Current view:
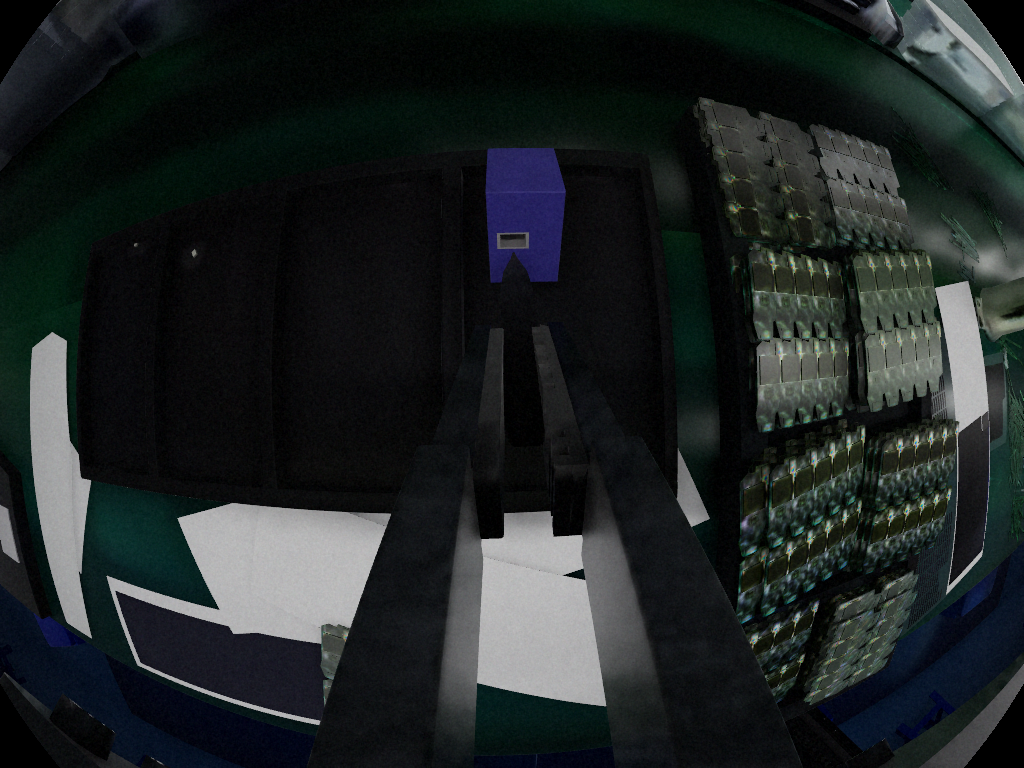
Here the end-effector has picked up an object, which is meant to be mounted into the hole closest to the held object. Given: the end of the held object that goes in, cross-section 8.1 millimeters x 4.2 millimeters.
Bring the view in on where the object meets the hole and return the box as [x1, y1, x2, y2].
[470, 220, 570, 320]
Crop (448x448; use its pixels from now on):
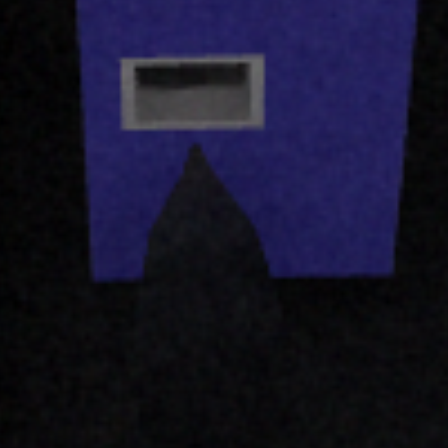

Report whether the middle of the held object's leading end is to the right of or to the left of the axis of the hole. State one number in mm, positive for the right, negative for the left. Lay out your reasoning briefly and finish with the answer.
Leading end at [196, 152], hole at [192, 93]
Gap along the axis ≈ 5.7 mm
Pushed straight in, it lands at [194, 116]
Its miss has a component of 0.4 px to the right
Scale that way ≈ 10.56 px/mm
Offset = 0.4 / 10.56 = 0.0 mm
Answer: 0.0

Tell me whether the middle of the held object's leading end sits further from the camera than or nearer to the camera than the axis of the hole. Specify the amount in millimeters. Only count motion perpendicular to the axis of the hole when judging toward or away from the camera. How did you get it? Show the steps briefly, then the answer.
Leading end at [196, 152], hole at [192, 93]
Gap along the axis ≈ 5.7 mm
Pushed straight in, it lands at [194, 116]
Its miss has a component of 23.0 px further from the camera
Scale that way ≈ 8.33 px/mm
Offset = 23.0 / 8.33 = 2.8 mm
Answer: further, 2.8 mm

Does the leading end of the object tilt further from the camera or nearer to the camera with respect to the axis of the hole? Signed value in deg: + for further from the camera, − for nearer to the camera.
24

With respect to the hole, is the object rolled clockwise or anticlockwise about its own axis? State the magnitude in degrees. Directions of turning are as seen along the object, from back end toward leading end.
anticlockwise, 1°
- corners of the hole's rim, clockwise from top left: [134, 65], [250, 63], [249, 120], [136, 123]
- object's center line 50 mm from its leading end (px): [200, 323]
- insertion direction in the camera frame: [-0.03, -0.83, 0.56]
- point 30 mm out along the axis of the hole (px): [203, 305]
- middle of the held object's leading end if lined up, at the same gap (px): [194, 128]
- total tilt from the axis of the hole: 24°
